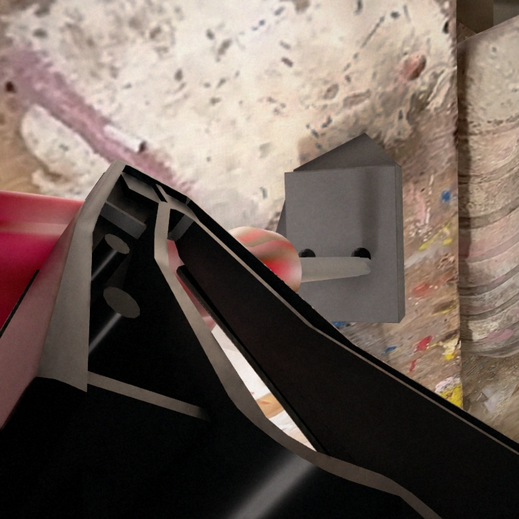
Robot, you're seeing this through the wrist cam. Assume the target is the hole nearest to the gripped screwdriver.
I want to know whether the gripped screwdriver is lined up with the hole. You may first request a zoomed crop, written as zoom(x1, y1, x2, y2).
zoom(320, 210, 420, 310)
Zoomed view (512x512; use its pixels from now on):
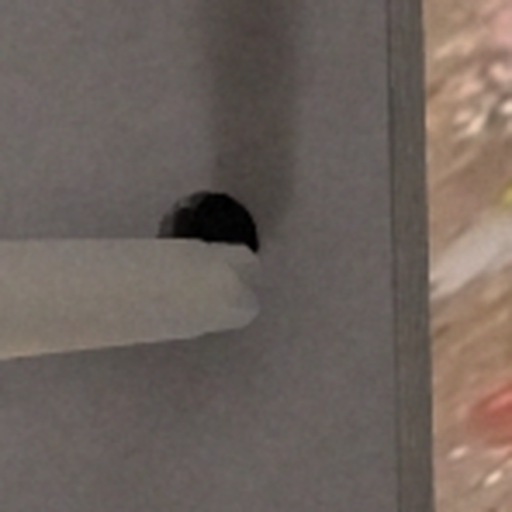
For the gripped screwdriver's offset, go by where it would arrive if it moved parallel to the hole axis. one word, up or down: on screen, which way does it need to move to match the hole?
up
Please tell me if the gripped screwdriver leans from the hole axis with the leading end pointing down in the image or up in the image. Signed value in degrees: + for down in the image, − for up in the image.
4
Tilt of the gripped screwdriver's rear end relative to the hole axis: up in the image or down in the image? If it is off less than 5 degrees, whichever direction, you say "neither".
neither
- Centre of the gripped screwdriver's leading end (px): (238, 284)
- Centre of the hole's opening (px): (207, 242)
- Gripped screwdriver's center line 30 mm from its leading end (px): (75, 294)
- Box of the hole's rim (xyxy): [156, 191, 258, 292]
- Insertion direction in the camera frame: [0.37, -0.08, 0.93]
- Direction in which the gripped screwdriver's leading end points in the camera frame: [0.46, -0.01, 0.89]
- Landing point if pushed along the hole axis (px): (246, 281)
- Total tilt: 7 degrees
